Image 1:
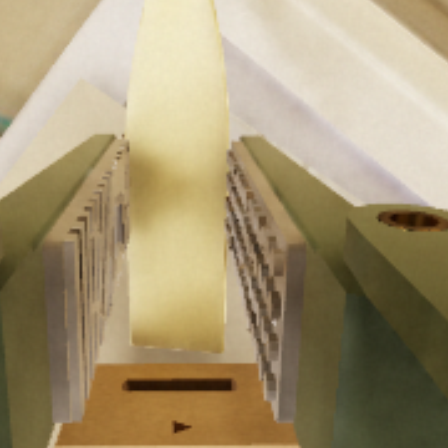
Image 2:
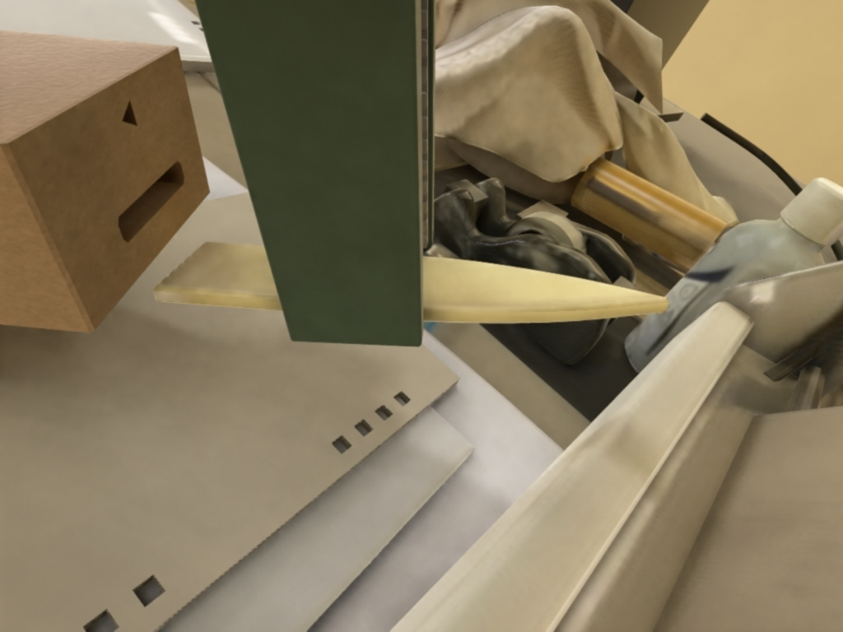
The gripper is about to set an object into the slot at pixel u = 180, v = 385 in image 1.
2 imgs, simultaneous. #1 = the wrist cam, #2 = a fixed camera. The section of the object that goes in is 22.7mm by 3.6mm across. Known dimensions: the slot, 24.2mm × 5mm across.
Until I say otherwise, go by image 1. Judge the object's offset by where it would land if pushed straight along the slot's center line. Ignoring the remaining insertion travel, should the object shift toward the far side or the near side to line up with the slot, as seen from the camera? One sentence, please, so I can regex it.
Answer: It should shift toward the near side.

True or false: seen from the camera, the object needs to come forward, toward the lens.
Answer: True

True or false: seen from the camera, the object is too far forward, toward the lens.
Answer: False

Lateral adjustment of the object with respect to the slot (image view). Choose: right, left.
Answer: Right

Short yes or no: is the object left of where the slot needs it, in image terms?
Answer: Yes

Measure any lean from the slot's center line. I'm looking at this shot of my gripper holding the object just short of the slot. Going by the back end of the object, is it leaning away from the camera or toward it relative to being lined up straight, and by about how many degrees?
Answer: Toward the camera, 2°

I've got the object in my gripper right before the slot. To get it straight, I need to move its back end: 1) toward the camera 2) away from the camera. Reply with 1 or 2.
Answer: 2

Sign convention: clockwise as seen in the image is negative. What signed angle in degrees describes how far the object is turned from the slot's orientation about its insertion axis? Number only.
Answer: -9

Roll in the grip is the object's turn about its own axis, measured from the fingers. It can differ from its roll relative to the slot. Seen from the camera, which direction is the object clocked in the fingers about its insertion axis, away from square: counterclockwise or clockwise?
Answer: clockwise

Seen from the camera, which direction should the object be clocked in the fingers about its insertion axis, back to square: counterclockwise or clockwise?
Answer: counterclockwise

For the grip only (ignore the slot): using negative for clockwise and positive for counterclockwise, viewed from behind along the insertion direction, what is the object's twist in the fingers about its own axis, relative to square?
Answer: -10°
